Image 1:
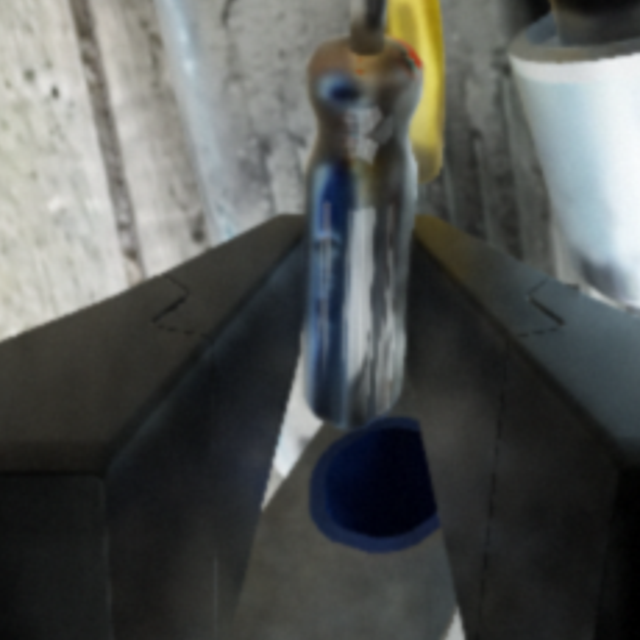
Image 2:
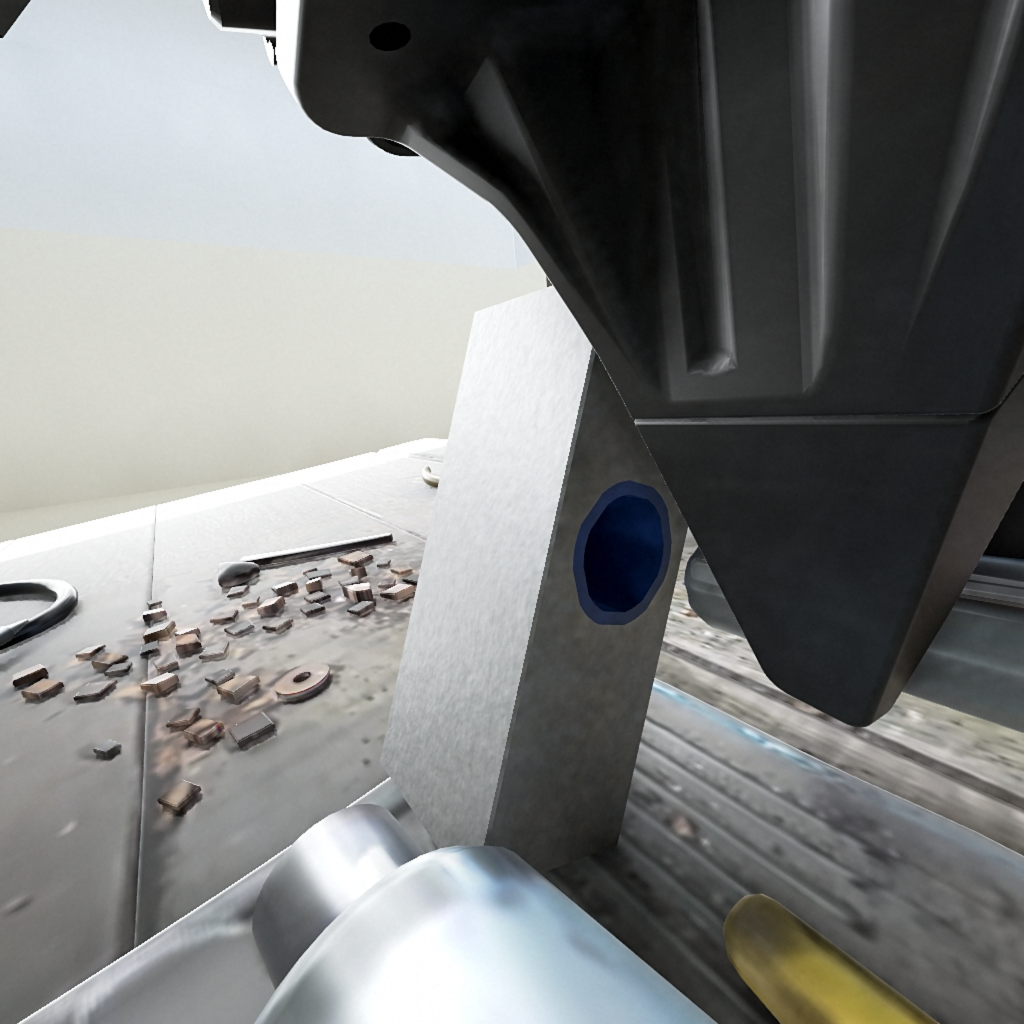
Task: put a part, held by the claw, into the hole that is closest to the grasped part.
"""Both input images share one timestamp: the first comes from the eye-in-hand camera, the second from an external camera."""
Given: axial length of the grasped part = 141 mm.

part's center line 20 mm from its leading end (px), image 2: x=841, y=606
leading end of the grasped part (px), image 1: x=349, y=402
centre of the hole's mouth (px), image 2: x=626, y=554
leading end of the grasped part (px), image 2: x=708, y=573
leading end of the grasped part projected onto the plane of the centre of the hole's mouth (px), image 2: x=643, y=555
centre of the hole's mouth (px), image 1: x=388, y=478
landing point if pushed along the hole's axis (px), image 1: x=360, y=472
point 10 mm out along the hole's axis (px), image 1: x=380, y=421
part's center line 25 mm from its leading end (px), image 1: x=357, y=261
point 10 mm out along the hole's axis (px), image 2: x=677, y=568
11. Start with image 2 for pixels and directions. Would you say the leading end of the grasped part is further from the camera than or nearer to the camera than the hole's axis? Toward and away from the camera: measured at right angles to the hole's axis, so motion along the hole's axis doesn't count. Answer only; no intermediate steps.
further
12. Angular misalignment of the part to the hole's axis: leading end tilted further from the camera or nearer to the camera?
further
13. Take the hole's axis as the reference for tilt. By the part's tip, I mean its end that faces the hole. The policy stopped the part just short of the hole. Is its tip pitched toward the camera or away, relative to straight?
Its tip is pitched away from the camera.
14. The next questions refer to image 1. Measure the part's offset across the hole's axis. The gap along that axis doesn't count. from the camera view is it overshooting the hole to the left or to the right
to the left
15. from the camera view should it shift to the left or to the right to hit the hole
to the right
